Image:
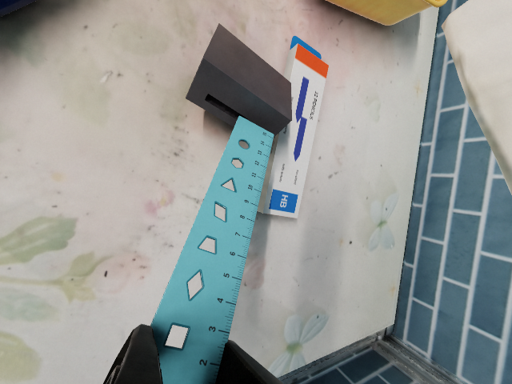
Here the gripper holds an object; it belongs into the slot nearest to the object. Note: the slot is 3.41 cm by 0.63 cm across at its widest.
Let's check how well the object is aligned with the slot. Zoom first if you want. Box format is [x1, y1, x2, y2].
[80, 50, 300, 270]
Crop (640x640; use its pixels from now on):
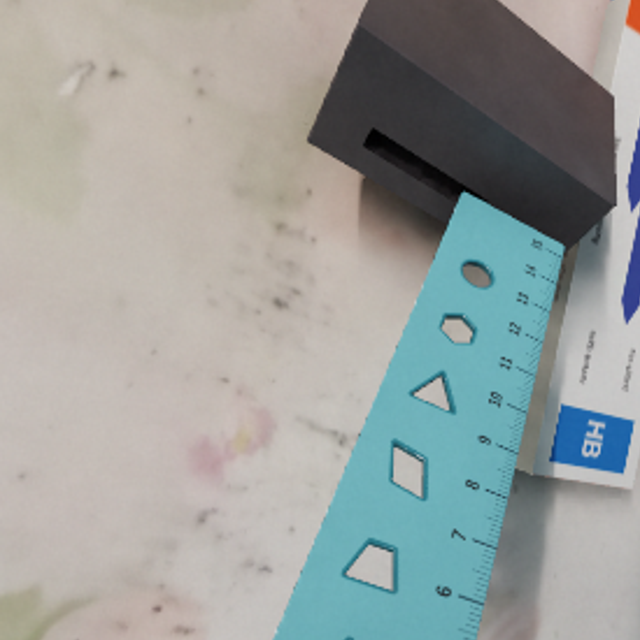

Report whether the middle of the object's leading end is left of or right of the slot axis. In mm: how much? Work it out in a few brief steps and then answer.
Leading end at [514, 220], slot at [427, 174]
Gap along the axis ≈ 11.0 mm
Pushed straight in, it lands at [517, 193]
Its miss has a component of 91.7 px right
Scale that way ≈ 3.85 px/mm
Offset = 91.7 / 3.85 = 23.8 mm
Answer: 23.8 mm right

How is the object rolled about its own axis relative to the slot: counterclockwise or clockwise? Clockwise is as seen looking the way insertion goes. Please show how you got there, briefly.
Across its leading end, its midline runs from [462, 192] to [563, 247]
Matched to the slot, that would run from [466, 185] to [558, 253]
So it's rolled about 10° counterclockwise
Answer: Counterclockwise

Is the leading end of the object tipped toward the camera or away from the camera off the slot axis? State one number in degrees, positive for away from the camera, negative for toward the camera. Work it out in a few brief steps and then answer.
Leading end at [514, 220]
50 mm back along its center line: [467, 367]
If it were straight, that would be at [495, 378]
The difference has a component of 3.9 px toward the camera
At about 2.87 px/mm, that's 3.9 / 2.87 = 1.4 mm
Its tail end leans asin(1.4 / 50) = 2° that way, so its leading end points away from the camera
Answer: 2

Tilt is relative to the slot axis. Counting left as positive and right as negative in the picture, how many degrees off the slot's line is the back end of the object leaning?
7°
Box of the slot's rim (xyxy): [362, 127, 489, 216]
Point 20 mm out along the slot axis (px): [414, 225]
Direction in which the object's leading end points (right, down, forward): [0.19, -0.80, 0.57]
